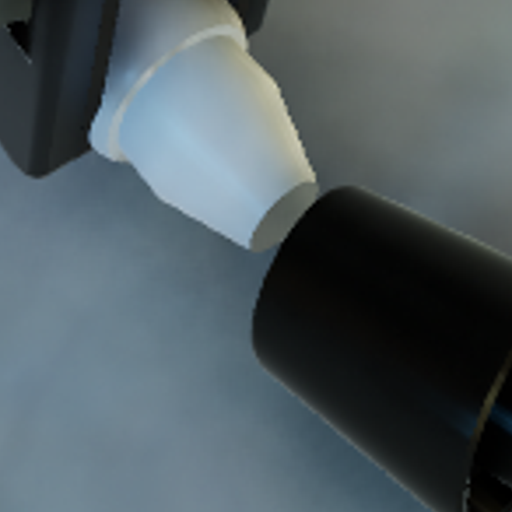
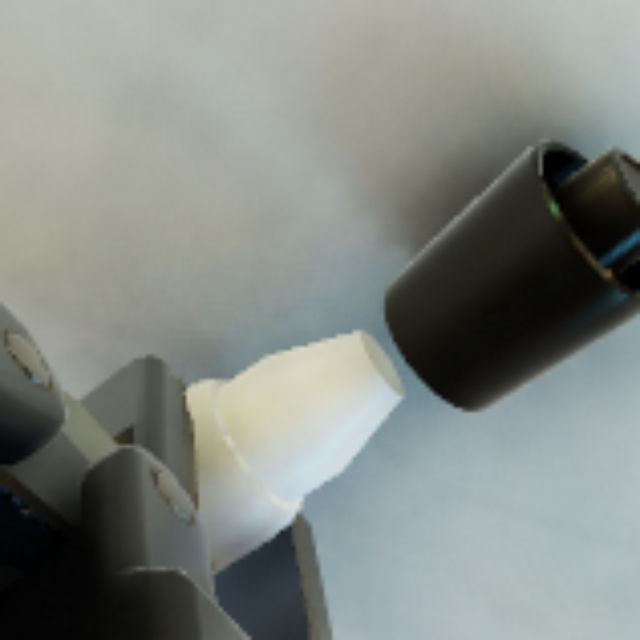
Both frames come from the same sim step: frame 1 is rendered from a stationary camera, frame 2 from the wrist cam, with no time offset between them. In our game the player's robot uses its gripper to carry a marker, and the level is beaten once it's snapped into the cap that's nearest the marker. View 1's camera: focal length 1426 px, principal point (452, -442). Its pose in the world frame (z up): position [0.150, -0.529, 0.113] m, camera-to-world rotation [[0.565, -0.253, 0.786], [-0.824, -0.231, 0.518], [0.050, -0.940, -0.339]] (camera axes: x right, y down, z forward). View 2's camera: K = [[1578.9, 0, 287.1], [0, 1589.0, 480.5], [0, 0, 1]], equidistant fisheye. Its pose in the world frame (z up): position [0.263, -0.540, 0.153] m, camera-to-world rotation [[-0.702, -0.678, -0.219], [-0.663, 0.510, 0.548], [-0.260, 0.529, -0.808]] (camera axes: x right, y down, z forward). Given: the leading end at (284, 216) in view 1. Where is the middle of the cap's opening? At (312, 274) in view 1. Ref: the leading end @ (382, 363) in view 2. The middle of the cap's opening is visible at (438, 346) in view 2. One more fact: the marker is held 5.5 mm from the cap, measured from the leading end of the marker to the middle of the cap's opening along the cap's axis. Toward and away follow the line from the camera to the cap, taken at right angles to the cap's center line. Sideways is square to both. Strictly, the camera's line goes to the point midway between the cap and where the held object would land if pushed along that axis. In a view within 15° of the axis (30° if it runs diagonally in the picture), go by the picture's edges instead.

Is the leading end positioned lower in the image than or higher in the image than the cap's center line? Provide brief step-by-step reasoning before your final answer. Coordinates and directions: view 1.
Leading end at (284, 216), cap at (312, 274)
Gap along the axis ≈ 5.5 mm
Pushed straight in, it lands at (330, 245)
Its miss has a component of 34.2 px toward the top of the picture
Scale that way ≈ 12.42 px/mm
Offset = 34.2 / 12.42 = 2.8 mm
Answer: Higher
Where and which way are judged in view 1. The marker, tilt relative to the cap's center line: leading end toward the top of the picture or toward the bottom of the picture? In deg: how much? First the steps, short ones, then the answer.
Leading end at (284, 216)
20 mm back along its center line: (157, 68)
If it were straight, that would be at (130, 121)
The difference has a component of 58.2 px toward the top of the picture
At about 11.0 px/mm, that's 58.2 / 11.0 = 5.3 mm
Its rear end leans asin(5.3 / 20) = 15° that way, so its leading end points toward the bottom of the picture
Answer: Down, 15°
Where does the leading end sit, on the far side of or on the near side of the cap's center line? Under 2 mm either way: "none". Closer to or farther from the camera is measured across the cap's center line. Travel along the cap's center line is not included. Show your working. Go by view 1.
View 1: leading end at (284, 216), cap at (312, 274)
View 2: leading end at (382, 363), cap at (438, 346)
Let g be the gap along the axis, d the offset away from view 1's camera, and s the offset downward in view 1
s ≈ -2.8 mm
In view 1 it looks 4.7 mm out along the axis: 0.9 g - 0.43 d = 4.7
In view 2 it looks -2.1 mm across the axis (down is positive): -0.79 d + 0.62 s = -2.1
Solving: g = 5.4 mm, d = 0.5 mm
Answer: none
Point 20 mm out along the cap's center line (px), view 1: (151, 171)
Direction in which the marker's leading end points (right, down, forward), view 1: [0.69, 0.49, -0.54]
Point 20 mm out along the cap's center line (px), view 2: (308, 446)
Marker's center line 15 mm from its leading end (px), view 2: (266, 438)
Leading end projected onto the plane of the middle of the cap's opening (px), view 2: (419, 334)
